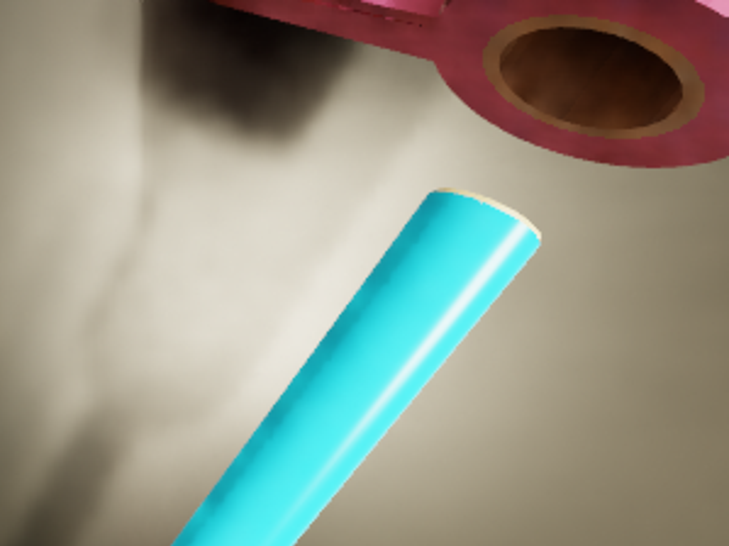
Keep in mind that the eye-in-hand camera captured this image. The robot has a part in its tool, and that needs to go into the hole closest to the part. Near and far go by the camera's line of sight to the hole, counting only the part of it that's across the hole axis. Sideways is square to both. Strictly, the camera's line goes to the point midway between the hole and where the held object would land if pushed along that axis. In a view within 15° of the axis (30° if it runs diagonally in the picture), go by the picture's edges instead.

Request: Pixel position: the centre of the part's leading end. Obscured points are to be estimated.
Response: (485, 214)

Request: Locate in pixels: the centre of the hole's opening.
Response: (584, 81)

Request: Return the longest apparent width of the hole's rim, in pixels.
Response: 188

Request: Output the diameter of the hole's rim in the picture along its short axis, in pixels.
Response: 97

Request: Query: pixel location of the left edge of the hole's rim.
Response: (501, 52)

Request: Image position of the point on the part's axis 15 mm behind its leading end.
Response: (320, 427)

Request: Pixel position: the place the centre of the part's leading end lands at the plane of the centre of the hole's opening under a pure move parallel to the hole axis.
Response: (596, 65)

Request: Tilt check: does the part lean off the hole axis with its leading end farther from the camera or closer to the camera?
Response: closer

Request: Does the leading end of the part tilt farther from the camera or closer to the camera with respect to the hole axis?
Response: closer

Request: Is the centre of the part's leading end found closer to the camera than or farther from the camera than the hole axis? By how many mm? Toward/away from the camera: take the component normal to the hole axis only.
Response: 2 mm closer

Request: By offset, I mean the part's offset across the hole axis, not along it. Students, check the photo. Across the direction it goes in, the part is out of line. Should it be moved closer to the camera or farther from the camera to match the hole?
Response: Farther

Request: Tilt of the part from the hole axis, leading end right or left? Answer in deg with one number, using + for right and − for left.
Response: 1
